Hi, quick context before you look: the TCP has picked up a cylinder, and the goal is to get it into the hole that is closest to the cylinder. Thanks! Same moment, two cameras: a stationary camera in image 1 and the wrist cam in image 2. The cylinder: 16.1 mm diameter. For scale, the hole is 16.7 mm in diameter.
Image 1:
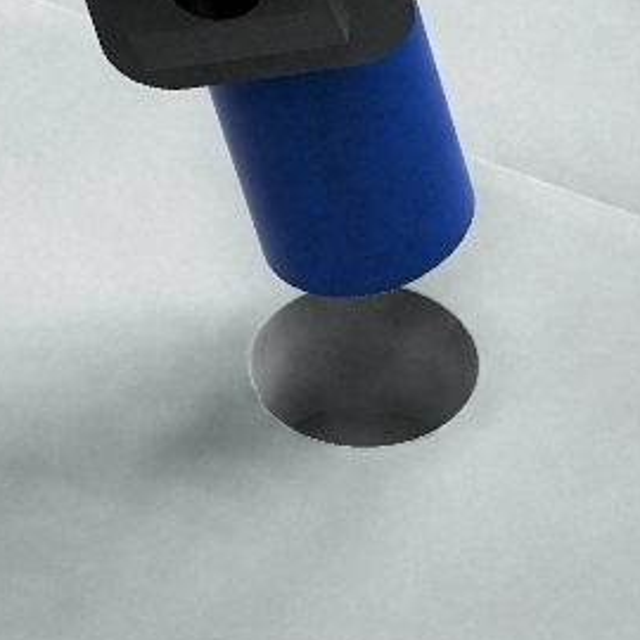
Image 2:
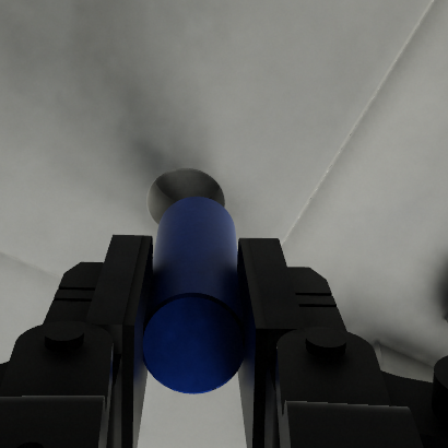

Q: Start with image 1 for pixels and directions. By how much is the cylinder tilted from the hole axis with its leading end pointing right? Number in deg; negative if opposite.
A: +14
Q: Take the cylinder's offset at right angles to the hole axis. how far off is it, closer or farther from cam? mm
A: farther, 3 mm
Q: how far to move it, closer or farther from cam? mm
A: closer, 3 mm
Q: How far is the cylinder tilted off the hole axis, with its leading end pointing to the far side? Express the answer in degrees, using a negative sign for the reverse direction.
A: -2
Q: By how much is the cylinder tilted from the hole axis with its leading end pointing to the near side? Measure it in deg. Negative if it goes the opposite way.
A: +2
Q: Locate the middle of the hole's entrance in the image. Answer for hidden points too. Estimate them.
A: (363, 362)
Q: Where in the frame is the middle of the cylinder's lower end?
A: (369, 225)
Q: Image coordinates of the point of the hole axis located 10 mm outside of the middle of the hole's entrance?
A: (365, 268)
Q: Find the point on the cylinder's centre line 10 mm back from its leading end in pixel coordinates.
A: (338, 126)
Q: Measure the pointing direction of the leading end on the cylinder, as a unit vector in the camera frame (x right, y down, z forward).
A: [0.28, 0.71, 0.65]
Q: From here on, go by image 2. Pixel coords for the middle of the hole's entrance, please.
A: (185, 202)
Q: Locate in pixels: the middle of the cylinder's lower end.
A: (196, 233)
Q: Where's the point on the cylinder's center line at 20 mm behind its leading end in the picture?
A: (195, 270)
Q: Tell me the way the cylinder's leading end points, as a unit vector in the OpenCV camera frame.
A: [0.02, -0.11, 0.99]
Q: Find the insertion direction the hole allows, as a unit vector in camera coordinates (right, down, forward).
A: [0.05, -0.34, 0.94]
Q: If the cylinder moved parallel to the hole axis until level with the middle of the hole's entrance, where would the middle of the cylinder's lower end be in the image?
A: (198, 203)
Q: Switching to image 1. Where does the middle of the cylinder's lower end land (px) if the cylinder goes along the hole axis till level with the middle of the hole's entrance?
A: (367, 335)
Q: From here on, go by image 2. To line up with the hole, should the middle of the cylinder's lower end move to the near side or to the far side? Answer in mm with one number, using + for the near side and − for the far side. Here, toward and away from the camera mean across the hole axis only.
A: 0
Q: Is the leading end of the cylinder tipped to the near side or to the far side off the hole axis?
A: far side
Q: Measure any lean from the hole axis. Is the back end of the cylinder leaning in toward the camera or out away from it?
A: toward
